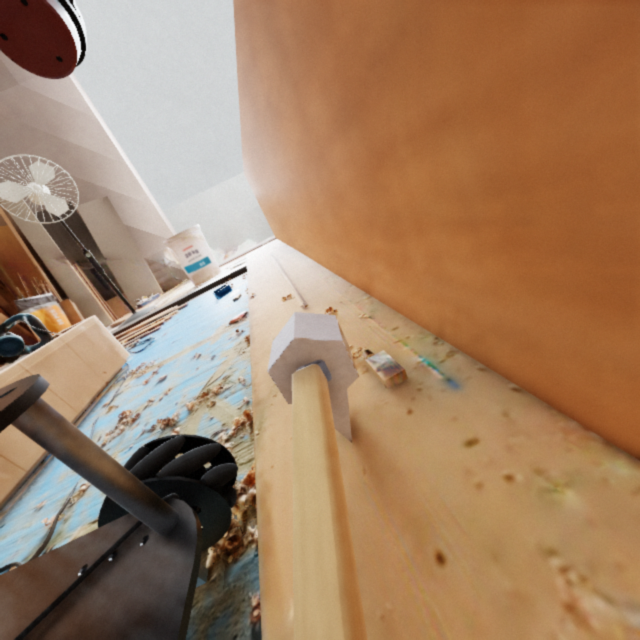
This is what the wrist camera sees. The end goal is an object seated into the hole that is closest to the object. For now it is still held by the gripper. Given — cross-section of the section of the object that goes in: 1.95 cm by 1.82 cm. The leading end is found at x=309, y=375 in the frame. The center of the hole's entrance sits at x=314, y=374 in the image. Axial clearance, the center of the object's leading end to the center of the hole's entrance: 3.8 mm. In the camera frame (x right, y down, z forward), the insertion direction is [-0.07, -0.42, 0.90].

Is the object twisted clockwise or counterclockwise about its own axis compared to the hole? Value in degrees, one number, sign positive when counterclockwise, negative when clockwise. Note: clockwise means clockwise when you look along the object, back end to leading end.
+0.6
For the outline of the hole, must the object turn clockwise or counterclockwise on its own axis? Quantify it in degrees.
Clockwise, 0.6°
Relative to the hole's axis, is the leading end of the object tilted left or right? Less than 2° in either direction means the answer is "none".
none
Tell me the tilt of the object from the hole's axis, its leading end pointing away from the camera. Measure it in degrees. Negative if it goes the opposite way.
-2.9
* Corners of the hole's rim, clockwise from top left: x=293, y=369, x=322, y=357, x=333, y=379, x=306, y=390
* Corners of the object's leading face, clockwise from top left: x=291, y=371, x=316, y=361, x=326, y=379, x=302, y=388
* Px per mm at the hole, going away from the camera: 1.2
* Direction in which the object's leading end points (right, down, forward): [-0.09, -0.47, 0.88]
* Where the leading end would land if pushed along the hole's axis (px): x=309, y=371
